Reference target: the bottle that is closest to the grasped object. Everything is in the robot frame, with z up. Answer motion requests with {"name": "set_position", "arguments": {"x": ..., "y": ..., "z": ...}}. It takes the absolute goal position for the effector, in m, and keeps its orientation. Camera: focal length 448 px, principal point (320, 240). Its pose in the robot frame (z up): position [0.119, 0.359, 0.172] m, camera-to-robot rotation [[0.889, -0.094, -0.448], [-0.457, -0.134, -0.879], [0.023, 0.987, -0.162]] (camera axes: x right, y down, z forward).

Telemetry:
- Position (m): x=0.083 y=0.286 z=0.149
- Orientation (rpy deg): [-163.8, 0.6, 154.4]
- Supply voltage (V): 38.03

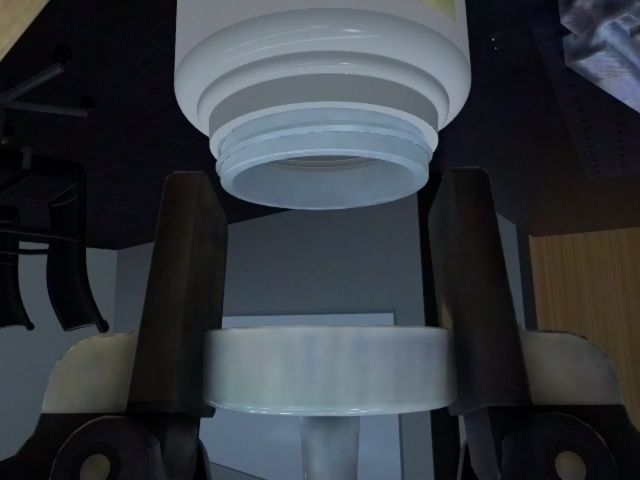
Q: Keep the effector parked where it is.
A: {"name": "set_position", "arguments": {"x": 0.083, "y": 0.286, "z": 0.149}}
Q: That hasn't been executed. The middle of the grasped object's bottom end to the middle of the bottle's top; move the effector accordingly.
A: {"name": "set_position", "arguments": {"x": 0.085, "y": 0.289, "z": 0.125}}
